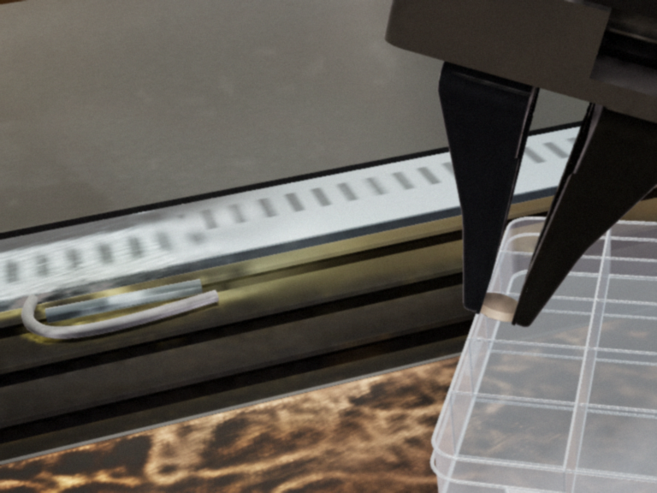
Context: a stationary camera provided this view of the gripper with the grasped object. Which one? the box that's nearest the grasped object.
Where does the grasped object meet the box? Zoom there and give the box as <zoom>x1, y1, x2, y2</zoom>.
<zoom>287, 110, 657, 480</zoom>
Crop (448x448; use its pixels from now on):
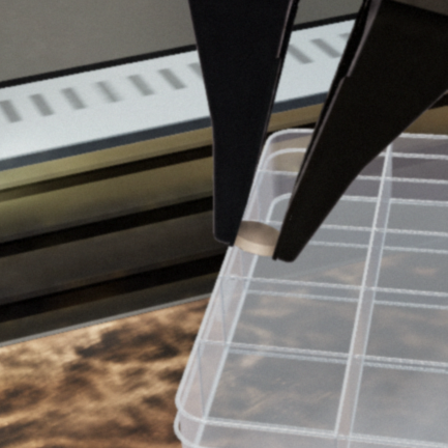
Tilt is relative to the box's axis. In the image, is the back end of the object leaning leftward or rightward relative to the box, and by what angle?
Rightward, 16°
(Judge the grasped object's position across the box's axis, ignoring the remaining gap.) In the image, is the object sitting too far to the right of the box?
No
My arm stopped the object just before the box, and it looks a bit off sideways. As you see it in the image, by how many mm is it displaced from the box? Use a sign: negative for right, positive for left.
+9.7 mm
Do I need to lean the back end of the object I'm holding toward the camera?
Yes.
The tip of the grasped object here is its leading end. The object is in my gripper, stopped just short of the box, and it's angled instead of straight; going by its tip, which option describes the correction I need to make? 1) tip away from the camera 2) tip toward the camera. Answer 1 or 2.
1
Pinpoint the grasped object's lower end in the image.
x=254, y=247
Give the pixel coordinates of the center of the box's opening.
x=298, y=252
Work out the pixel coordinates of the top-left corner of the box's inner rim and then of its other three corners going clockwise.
x=241, y=222, x=371, y=230, x=361, y=286, x=222, y=275
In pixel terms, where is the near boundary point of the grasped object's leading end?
x=254, y=258
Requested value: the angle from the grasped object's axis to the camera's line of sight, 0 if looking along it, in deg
67
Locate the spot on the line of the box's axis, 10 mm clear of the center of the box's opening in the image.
x=297, y=213
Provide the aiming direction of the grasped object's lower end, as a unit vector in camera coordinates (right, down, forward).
[-0.20, 0.91, 0.37]
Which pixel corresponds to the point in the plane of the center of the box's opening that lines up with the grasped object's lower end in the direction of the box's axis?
x=254, y=255
